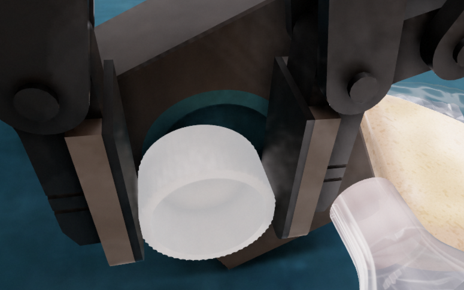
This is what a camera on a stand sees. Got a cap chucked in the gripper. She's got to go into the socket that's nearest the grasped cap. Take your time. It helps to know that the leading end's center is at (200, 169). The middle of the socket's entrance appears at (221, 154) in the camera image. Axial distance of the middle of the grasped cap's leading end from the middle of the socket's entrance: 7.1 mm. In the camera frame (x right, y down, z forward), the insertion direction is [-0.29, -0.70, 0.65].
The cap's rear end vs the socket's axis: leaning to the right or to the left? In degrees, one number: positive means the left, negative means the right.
0
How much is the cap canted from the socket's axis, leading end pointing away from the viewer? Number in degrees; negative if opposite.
1
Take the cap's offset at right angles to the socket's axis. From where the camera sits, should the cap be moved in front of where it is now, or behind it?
behind
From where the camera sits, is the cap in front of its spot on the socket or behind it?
in front
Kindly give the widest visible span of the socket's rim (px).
122 px
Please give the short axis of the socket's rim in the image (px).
91 px
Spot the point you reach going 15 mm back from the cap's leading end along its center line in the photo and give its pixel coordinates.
(209, 211)
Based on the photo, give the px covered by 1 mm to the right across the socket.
3.6
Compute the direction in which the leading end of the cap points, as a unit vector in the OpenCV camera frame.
[-0.28, -0.70, 0.66]
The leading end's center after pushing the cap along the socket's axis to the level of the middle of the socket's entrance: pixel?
(197, 151)
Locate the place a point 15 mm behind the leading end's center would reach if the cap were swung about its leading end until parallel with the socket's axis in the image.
(209, 212)
